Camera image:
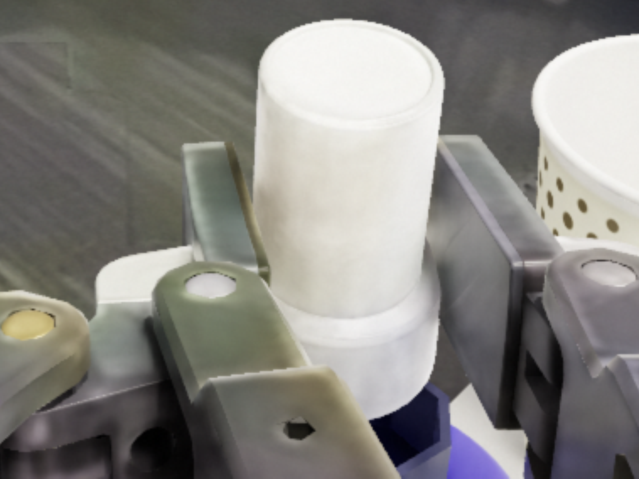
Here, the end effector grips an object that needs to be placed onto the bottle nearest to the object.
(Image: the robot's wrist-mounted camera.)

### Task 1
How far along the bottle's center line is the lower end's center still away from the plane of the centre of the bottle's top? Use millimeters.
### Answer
4.3 mm
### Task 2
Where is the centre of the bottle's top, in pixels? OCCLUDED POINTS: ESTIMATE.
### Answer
(366, 410)
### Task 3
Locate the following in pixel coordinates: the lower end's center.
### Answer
(327, 340)
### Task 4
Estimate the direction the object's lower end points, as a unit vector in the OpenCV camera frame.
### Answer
[0.04, 0.80, 0.59]
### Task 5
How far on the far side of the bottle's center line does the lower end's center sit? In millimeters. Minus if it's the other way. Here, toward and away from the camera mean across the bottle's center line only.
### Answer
8.0
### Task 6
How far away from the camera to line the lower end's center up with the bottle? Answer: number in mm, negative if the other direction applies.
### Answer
-8.0
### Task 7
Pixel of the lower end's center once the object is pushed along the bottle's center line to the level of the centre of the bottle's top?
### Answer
(325, 364)
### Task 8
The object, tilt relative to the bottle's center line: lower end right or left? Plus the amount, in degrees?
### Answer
Left, 1°
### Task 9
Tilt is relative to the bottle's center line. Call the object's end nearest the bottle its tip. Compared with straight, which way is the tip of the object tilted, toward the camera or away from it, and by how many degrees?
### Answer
Away from the camera, 7°
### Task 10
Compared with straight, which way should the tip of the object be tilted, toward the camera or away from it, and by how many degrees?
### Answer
Toward the camera, 7°
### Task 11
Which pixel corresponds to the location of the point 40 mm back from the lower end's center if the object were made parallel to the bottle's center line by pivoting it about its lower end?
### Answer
(347, 92)
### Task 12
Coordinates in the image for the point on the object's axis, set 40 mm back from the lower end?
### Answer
(347, 114)
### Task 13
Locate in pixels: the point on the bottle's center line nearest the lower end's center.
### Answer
(369, 386)
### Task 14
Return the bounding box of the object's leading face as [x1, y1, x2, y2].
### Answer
[223, 267, 434, 425]
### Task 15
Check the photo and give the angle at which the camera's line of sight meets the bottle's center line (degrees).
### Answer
46°
